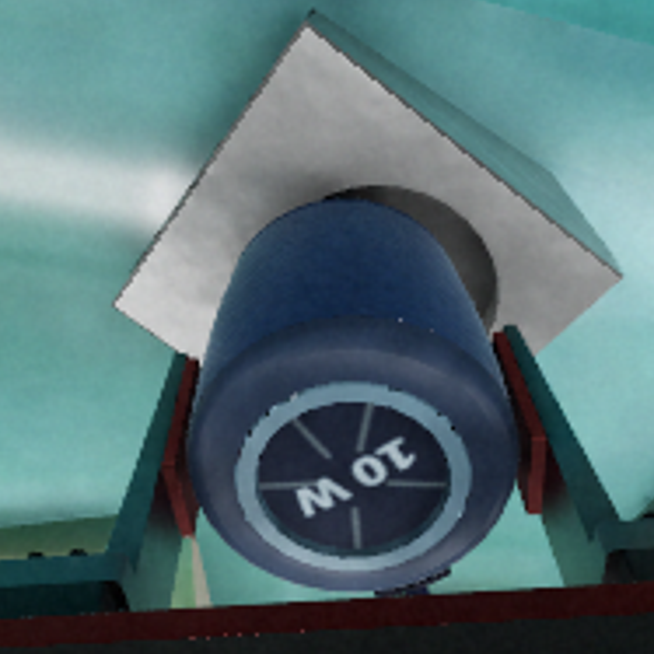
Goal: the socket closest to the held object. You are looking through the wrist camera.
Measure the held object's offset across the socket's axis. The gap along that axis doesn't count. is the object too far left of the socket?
yes
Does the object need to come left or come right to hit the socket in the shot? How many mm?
Right, 11 mm
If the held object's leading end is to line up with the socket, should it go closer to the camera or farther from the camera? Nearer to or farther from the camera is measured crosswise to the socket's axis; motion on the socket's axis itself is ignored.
Closer
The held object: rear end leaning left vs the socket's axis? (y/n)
No
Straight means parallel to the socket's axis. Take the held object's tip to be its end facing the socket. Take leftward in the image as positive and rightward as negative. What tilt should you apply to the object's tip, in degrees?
-8°
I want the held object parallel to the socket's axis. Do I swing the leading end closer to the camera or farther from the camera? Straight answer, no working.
Closer
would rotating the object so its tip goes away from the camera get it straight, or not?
no
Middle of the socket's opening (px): (378, 298)
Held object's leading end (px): (342, 307)
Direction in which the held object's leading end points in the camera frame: [0.04, -0.44, 0.90]
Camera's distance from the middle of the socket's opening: 24.7 cm
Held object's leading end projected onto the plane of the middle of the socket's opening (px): (344, 298)
